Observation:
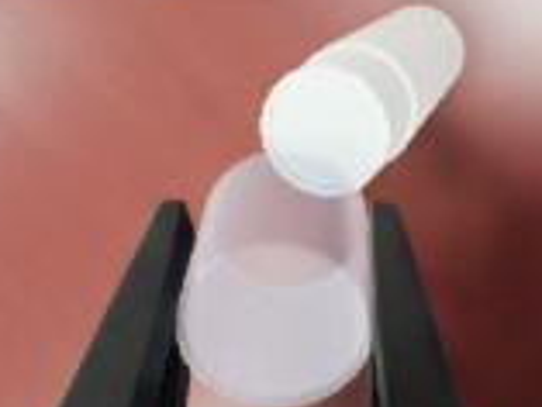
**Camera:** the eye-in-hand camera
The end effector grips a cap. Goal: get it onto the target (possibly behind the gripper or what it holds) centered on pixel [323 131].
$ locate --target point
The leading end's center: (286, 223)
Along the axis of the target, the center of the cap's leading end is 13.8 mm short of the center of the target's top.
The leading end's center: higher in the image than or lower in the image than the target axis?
lower
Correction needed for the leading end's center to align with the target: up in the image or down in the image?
up
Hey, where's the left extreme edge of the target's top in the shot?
(260, 127)
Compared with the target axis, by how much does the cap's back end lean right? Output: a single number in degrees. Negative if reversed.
16
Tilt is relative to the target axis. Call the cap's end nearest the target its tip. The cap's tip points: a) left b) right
a
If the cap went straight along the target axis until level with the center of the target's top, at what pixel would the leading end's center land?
(313, 194)
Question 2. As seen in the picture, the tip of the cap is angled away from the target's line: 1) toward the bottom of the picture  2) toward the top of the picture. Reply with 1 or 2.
2
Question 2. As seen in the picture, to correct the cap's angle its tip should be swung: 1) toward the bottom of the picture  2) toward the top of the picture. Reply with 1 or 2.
1
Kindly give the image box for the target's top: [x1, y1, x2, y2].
[260, 66, 388, 196]
